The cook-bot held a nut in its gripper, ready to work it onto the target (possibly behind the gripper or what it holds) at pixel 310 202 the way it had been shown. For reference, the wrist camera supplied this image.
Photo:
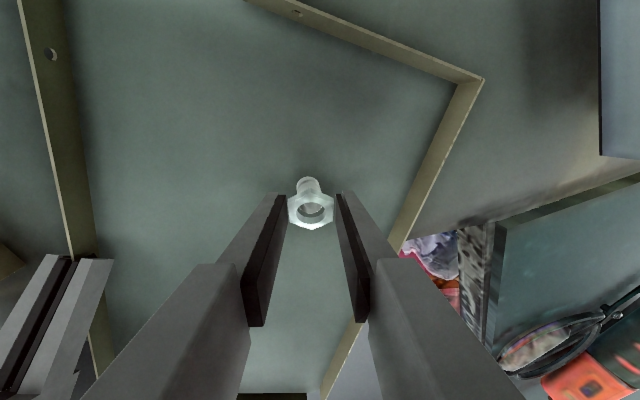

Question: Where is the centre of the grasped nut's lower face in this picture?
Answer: (310, 207)
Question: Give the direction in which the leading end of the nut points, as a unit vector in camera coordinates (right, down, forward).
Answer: [-0.04, -0.64, 0.77]
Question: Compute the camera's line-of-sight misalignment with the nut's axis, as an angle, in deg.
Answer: 42°
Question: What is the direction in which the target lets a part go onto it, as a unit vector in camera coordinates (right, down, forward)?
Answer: [-0.11, -0.41, 0.91]
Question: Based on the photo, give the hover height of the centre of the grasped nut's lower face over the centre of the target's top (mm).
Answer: 3.2 mm
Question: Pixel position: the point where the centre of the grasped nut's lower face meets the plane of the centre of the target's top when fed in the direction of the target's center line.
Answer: (310, 203)
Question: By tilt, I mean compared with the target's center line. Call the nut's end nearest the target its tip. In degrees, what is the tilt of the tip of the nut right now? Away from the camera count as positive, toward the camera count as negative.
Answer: -15°
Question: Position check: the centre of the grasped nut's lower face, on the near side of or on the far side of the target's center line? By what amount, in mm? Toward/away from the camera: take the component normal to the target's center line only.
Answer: far side, 0.6 mm
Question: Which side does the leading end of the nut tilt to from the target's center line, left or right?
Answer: right
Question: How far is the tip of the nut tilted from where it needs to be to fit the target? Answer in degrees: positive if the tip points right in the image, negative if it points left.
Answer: +6°
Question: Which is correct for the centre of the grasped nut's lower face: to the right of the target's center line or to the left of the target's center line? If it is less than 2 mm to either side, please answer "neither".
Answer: neither
